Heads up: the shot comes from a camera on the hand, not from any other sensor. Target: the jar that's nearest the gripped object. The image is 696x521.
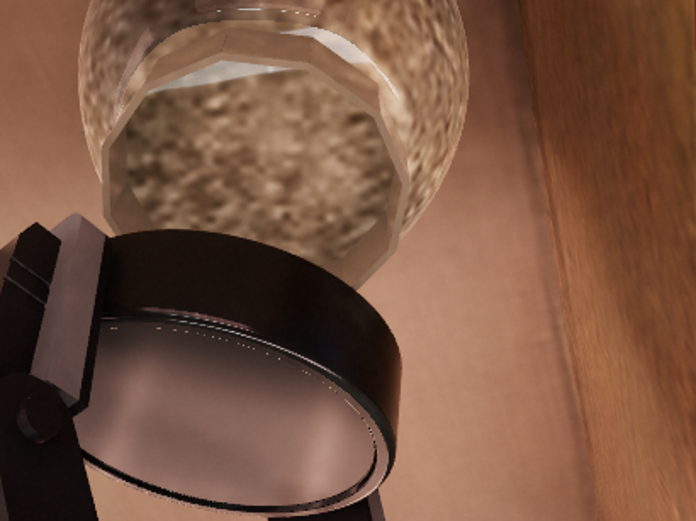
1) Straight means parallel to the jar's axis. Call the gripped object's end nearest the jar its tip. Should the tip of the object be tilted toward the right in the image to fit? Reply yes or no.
no
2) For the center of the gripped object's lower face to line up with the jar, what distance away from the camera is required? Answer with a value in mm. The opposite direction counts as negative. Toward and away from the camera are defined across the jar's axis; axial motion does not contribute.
-22.4
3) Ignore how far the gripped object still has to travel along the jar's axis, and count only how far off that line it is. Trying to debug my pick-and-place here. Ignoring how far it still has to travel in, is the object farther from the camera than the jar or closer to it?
Farther
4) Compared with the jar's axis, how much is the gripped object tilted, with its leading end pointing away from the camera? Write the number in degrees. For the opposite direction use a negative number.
-15
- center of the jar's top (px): (252, 200)
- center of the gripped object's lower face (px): (222, 349)
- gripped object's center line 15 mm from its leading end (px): (202, 423)
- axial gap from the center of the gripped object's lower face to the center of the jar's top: 16.7 mm
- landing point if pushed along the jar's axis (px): (234, 292)
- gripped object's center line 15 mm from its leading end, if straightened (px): (209, 411)
